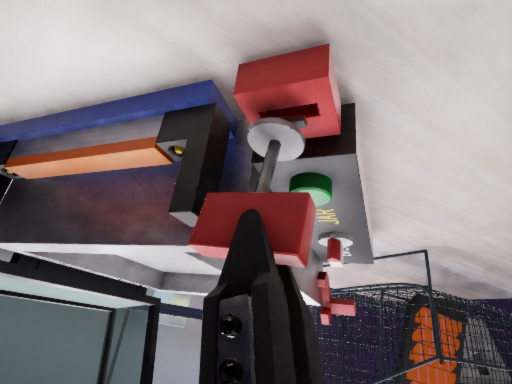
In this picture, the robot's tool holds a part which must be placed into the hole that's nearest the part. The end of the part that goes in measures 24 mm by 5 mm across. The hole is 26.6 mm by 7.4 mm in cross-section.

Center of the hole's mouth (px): (289, 114)
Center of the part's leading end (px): (282, 119)
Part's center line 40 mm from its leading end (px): (262, 190)
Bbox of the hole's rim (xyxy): [259, 103, 319, 123]
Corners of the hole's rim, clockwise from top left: (259, 113), (316, 103), (319, 115), (264, 123)
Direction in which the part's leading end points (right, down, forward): [0.24, -0.84, 0.49]
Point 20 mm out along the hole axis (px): (285, 150)
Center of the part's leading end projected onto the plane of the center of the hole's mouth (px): (282, 115)
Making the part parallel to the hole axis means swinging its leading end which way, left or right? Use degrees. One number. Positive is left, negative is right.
+7
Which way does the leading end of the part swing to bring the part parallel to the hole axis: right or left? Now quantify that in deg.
Left, 7°
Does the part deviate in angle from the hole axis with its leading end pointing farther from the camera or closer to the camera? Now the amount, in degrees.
Farther, 5°
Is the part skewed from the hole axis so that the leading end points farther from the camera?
Yes
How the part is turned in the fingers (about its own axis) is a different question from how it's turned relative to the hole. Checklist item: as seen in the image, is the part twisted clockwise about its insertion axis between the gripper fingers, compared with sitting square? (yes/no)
Yes
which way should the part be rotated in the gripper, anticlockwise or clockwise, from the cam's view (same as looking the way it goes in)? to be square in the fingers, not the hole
anticlockwise
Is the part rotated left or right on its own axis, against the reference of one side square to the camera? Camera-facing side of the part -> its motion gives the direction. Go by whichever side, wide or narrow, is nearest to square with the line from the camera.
Left
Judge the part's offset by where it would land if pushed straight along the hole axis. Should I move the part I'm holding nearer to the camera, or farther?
I should move it nearer.
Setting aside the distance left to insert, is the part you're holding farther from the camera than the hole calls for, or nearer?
Farther
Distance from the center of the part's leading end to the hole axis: 0.33 cm
